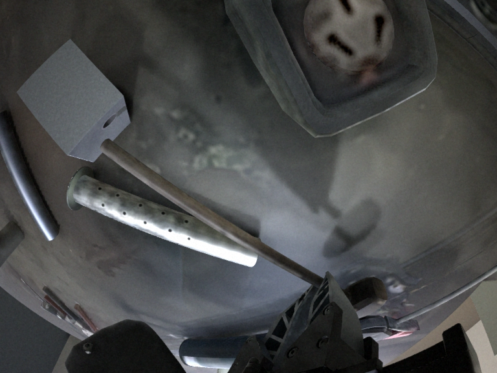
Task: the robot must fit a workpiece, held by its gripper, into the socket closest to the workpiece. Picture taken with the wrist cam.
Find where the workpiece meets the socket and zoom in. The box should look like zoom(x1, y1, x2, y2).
zoom(50, 90, 160, 200)
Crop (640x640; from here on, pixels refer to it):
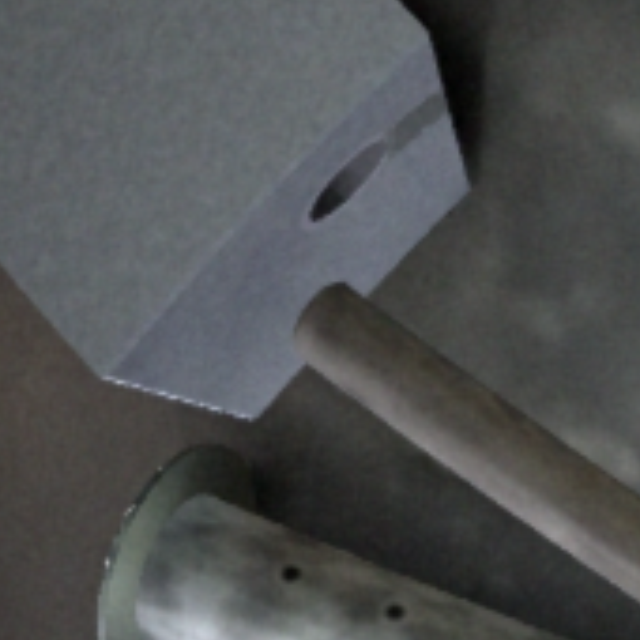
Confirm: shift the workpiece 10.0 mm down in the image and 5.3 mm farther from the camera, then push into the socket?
Not yet. That move goes the wrong way. Tilt the workpiece's back end 9° down in the image and 5° farther from the camera, pivoting on its leading end. Move the workpiece 10.0 mm up in the image and 5.3 mm farther from the camera. Then slide it straight in.
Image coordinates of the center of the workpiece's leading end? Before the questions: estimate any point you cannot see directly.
(313, 313)
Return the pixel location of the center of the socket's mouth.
(348, 180)
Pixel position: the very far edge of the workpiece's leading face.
(323, 320)
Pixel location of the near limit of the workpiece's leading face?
(301, 305)
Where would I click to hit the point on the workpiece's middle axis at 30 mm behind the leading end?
(597, 511)
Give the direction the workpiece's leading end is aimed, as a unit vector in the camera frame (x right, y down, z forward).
[-0.79, -0.54, -0.28]
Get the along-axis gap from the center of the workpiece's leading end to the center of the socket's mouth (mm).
7.4 mm
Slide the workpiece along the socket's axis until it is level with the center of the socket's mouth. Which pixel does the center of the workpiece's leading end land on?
(256, 254)
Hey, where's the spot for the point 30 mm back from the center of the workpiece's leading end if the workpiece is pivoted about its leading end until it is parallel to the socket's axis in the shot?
(562, 559)
